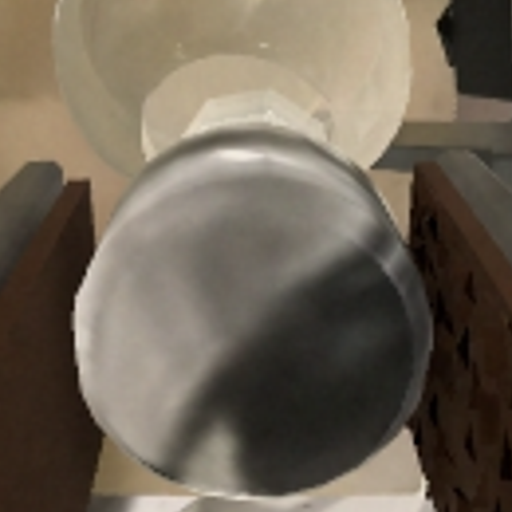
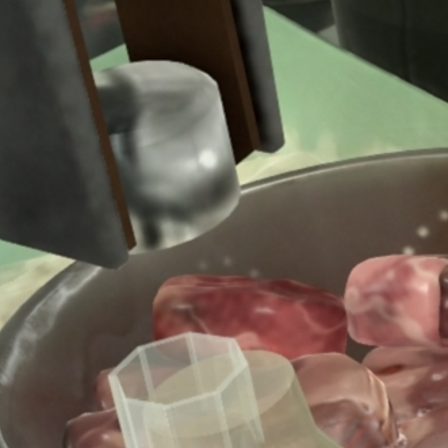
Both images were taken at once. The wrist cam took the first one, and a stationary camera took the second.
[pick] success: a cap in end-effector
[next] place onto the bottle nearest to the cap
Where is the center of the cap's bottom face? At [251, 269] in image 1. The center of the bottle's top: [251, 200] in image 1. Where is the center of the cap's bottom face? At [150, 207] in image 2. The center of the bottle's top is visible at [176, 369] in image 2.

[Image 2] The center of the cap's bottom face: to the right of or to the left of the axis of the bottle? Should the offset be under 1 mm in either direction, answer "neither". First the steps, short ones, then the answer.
Leading end at [150, 207], bottle at [176, 369]
Gap along the axis ≈ 32.7 mm
Pushed straight on, it lands at [189, 375]
Its miss has a component of 11.1 px right
Scale that way ≈ 5.87 px/mm
Offset = 11.1 / 5.87 = 1.9 mm
Final answer: right
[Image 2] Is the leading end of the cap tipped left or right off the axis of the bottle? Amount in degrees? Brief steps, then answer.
Leading end at [150, 207]
20 mm back along its center line: [123, 97]
If it were straight, that would be at [124, 96]
The difference has a component of 1.6 px left
At about 6.36 px/mm, that's 1.6 / 6.36 = 0.3 mm
Its rear end leans asin(0.3 / 20) = 1° that way, so its leading end points right
Final answer: right, 1 deg
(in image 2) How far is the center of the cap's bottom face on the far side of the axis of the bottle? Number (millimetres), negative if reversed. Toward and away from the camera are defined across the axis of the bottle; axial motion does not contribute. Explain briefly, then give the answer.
Image 2: leading end at [150, 207], bottle at [176, 369]
Image 1: leading end at [251, 269], bottle at [251, 200]
Let g be the gap along the axis, d the offset away from image 2's camera, and s the offset to the right in image 2
s ≈ 1.9 mm
In image 2 it looks 26.6 mm out along the axis: 0.86 g + 0.51 d = 26.6
In image 1 it looks 0.3 mm across the axis (right is positive): -0.62 d - 0.79 s = 0.3
Solving: g = 32.7 mm, d = -2.9 mm
Final answer: -2.9
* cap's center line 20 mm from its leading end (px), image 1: [252, 365]
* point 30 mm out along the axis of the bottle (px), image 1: [248, 289]
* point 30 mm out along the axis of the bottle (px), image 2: [140, 216]
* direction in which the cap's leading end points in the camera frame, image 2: [0.18, 0.85, 0.50]
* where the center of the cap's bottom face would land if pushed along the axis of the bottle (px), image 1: [254, 176]
